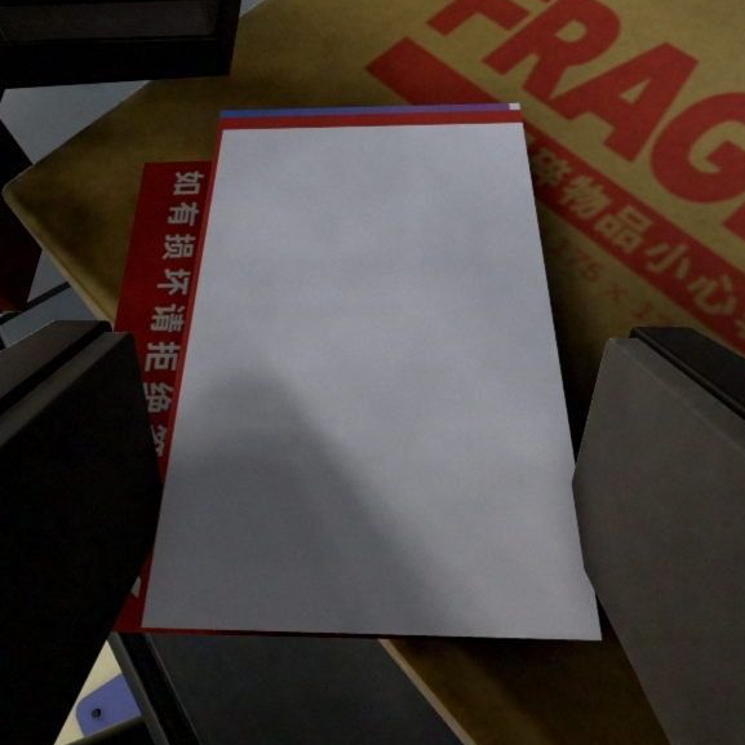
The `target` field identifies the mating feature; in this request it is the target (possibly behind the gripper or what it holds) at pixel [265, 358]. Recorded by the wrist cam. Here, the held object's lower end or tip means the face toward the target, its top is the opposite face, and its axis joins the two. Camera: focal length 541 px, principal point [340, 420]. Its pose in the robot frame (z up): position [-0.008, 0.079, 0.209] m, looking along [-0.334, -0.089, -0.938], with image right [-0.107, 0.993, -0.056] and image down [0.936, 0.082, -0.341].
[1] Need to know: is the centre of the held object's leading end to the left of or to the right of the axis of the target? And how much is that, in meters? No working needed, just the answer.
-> 0.0170 m right
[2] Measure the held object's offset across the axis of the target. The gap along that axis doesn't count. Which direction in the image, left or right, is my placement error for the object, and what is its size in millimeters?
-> Right, 17.0 mm
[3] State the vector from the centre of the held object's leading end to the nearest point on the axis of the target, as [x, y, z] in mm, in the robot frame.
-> [4.9, -16.2, 0.0]
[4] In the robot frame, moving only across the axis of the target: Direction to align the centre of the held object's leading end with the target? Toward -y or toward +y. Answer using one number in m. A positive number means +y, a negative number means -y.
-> -0.0162
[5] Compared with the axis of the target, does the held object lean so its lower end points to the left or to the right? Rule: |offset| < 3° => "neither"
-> neither
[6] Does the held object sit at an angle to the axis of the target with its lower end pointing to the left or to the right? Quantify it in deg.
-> 1° left
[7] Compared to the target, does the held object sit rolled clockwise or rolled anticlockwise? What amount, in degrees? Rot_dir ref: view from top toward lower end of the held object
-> 0°
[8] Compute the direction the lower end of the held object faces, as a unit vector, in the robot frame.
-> [0.07, 0.00, -1.00]
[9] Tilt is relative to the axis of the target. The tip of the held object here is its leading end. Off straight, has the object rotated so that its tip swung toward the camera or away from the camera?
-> Toward the camera
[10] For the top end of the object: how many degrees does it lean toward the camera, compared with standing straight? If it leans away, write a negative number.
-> -4°
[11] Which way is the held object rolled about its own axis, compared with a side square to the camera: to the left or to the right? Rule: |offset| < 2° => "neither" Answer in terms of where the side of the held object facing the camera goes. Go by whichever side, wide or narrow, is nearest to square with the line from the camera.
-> neither
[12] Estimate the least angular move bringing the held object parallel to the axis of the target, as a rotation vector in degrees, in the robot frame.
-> [0, 4, 0]
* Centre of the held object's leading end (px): [365, 312]
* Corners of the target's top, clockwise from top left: [143, 161], [422, 153], [442, 643], [54, 633]
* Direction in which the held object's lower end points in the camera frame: [0.05, 0.40, 0.91]
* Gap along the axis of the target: 0.0083 m
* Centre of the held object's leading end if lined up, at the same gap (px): [255, 333]
